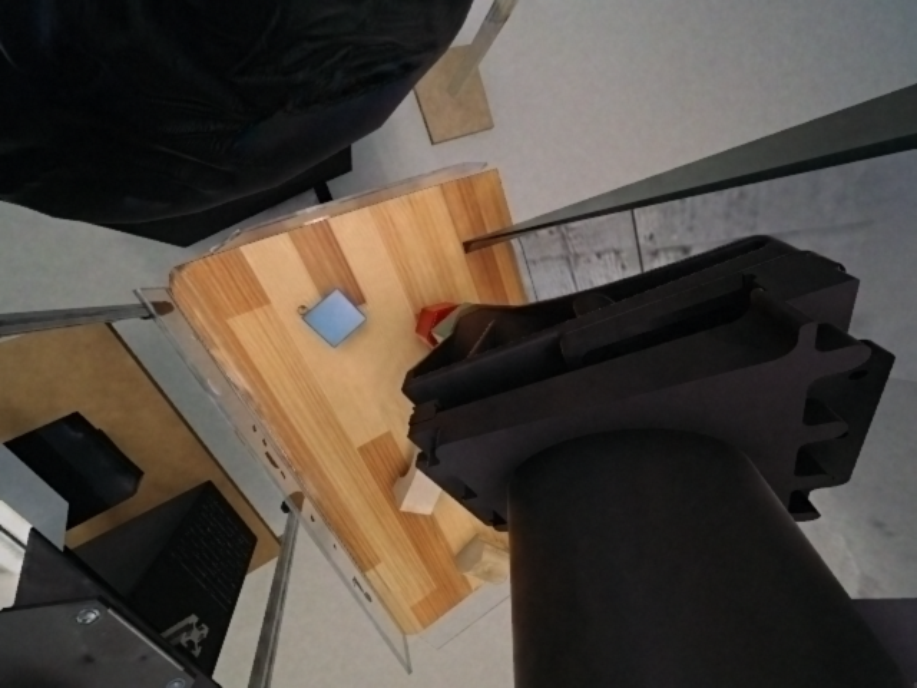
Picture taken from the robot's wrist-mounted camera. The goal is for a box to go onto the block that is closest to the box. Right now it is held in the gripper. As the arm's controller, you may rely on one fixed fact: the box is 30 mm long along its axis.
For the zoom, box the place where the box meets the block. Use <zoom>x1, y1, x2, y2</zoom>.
<zoom>380, 270, 530, 420</zoom>
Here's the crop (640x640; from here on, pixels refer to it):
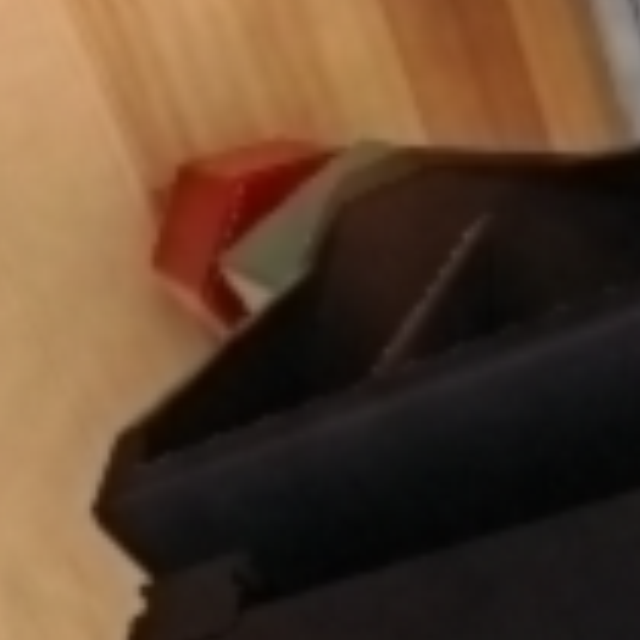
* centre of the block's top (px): (318, 265)
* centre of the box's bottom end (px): (337, 272)
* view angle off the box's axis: 33 degrees
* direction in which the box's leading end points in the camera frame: [-0.51, -0.24, 0.83]
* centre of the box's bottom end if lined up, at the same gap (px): (398, 296)
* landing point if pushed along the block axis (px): (264, 244)

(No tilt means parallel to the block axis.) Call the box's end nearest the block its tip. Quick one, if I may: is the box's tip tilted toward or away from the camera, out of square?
Toward

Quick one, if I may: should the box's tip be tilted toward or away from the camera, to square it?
Away

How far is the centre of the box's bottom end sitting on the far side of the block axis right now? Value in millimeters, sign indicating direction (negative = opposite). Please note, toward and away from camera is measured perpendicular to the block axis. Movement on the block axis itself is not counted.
-11

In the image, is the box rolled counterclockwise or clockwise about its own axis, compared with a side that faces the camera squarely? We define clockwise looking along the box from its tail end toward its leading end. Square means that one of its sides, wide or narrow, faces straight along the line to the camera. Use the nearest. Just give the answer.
clockwise
